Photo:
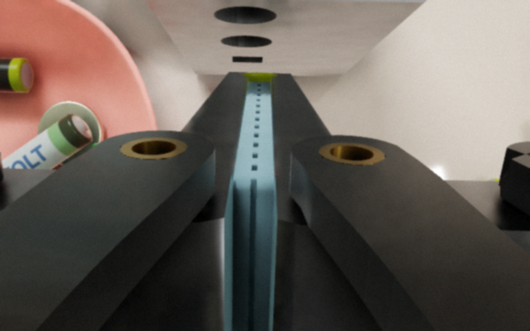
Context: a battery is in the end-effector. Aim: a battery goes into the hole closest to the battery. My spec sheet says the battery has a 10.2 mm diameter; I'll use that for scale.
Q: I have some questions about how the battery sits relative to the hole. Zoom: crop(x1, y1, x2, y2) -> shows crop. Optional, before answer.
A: crop(200, 0, 360, 160)
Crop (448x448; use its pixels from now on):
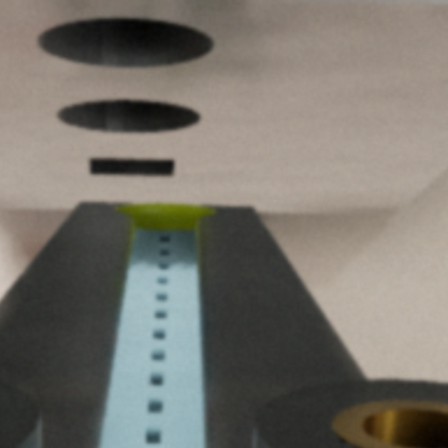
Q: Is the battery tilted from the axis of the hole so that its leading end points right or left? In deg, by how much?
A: 0°
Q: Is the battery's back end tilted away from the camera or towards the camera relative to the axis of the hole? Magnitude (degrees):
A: 1° towards
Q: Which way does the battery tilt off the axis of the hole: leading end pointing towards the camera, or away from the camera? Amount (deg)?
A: 1° away
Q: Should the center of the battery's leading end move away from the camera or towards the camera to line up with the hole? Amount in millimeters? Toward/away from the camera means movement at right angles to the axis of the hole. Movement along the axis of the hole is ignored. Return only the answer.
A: 3.6 mm away
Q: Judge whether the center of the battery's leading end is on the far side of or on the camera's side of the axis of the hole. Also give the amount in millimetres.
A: 3.6 mm to the camera's side
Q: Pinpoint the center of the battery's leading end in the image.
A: (164, 212)
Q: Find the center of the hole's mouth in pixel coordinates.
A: (129, 117)
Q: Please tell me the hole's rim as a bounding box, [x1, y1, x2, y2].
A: [56, 100, 200, 132]
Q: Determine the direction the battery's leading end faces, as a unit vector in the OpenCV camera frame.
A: [0.01, -1.00, 0.00]
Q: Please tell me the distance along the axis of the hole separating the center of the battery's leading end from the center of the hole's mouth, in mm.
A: 8.3
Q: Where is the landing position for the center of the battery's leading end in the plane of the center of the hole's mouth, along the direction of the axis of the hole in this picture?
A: (165, 107)
